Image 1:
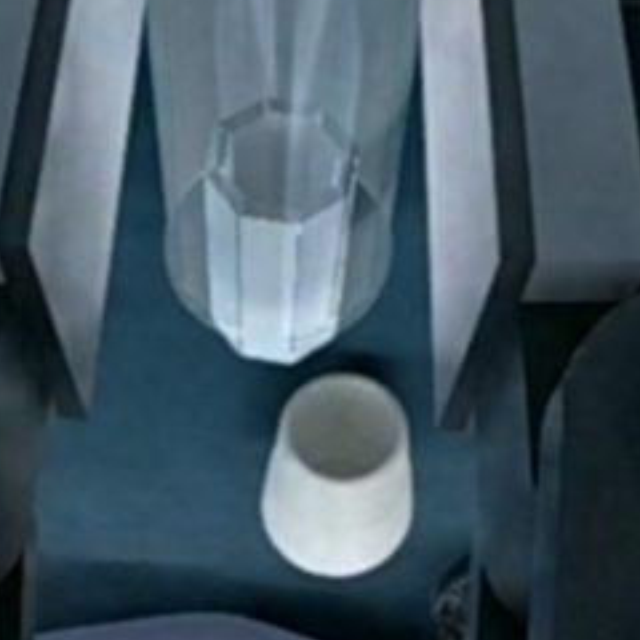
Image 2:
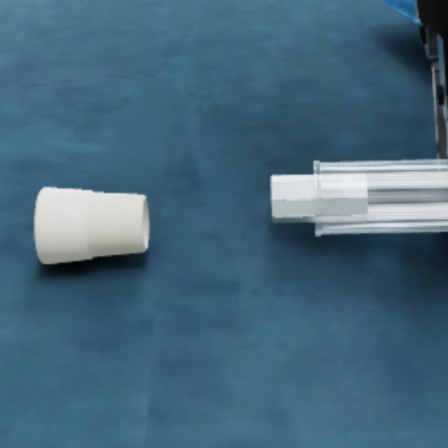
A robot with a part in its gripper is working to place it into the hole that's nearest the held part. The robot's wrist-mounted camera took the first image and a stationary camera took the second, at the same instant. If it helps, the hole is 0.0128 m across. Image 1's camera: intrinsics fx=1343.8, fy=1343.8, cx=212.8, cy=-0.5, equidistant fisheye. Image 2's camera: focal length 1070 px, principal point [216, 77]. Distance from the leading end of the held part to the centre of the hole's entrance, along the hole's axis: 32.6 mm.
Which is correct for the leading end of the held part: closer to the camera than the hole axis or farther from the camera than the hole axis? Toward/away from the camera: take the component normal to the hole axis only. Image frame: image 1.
Closer
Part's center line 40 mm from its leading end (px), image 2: [427, 195]
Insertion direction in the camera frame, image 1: [0.05, 0.66, 0.75]
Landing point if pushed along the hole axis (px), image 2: [147, 202]
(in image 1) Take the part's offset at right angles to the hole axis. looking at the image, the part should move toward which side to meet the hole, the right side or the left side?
the right side
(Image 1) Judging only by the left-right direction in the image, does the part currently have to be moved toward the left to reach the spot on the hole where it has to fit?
No
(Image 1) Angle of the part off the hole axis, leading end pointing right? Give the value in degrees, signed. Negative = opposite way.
-1.5
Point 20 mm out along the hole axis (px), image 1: [349, 350]
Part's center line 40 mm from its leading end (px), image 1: [283, 31]
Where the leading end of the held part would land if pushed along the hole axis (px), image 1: [280, 440]
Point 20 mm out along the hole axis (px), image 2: [223, 221]
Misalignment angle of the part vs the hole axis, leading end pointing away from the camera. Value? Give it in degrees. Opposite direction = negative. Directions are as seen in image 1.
0.7
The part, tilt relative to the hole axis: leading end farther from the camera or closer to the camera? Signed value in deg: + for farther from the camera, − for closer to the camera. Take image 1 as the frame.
0.7
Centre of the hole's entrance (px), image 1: [343, 427]
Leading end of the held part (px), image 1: [277, 305]
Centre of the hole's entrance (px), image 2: [145, 223]
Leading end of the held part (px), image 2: [272, 199]
